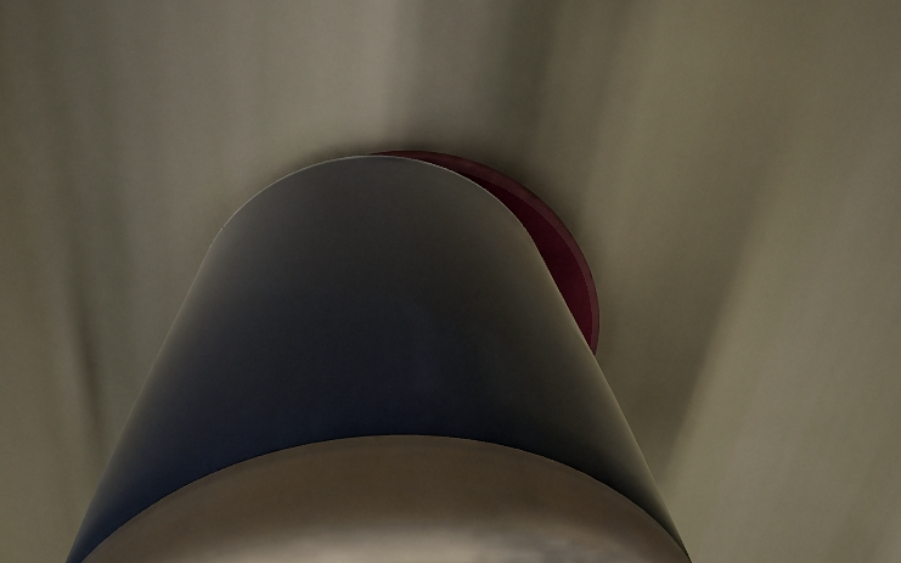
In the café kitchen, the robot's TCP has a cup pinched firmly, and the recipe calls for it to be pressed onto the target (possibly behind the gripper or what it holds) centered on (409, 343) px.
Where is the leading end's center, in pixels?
(376, 330)

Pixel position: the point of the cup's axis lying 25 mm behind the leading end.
(377, 395)

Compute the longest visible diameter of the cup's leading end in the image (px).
360

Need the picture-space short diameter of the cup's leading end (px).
318

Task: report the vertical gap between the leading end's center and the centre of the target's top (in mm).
9.2

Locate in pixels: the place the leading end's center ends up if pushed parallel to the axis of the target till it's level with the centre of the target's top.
(376, 310)

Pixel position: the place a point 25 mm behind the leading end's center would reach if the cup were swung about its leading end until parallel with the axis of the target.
(374, 397)

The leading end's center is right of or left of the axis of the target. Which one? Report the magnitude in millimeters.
7.6 mm left

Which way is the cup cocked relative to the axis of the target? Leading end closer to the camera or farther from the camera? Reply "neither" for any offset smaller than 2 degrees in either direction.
neither

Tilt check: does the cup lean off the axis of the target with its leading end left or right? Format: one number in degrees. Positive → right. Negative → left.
-1

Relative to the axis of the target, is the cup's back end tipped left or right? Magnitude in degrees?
1 degree right

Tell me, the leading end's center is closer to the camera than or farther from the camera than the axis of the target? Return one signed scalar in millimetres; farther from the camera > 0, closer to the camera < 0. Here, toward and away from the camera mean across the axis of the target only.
-9.4

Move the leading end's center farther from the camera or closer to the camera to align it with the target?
farther
